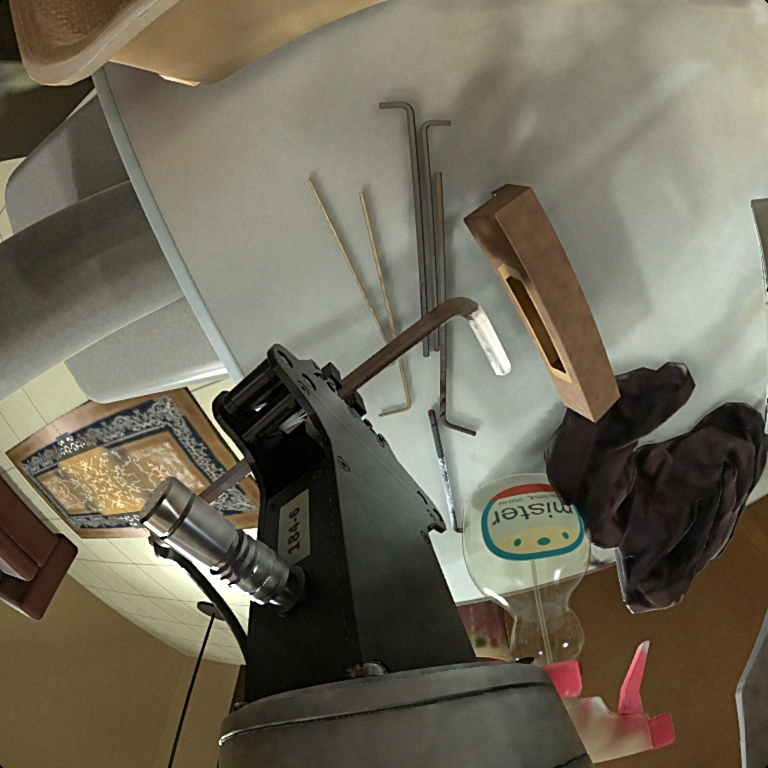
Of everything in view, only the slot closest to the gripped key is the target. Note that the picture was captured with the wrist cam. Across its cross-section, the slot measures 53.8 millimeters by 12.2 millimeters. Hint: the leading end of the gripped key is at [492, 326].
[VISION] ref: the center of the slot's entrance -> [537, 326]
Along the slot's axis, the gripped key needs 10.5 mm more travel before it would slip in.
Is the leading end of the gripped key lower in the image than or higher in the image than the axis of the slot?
higher
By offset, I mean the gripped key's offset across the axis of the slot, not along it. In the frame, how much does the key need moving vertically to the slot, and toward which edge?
13.5 mm, toward the bottom edge
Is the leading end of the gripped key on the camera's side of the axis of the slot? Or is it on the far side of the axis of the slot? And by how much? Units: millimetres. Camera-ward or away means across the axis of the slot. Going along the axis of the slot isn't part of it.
17.1 mm to the far side
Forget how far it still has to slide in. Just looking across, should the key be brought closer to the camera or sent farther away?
closer
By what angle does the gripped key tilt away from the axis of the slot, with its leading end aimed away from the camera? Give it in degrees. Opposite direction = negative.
-6
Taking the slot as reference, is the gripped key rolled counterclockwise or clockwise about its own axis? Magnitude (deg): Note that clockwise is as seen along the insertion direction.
2° clockwise
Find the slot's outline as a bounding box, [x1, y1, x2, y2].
[506, 275, 566, 373]
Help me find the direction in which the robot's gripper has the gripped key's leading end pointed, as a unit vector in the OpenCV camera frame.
[0.79, -0.60, -0.11]
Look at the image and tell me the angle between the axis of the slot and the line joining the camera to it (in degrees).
66
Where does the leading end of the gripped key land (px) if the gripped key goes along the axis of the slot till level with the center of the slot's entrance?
[508, 313]
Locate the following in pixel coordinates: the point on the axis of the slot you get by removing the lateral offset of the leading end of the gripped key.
[521, 341]
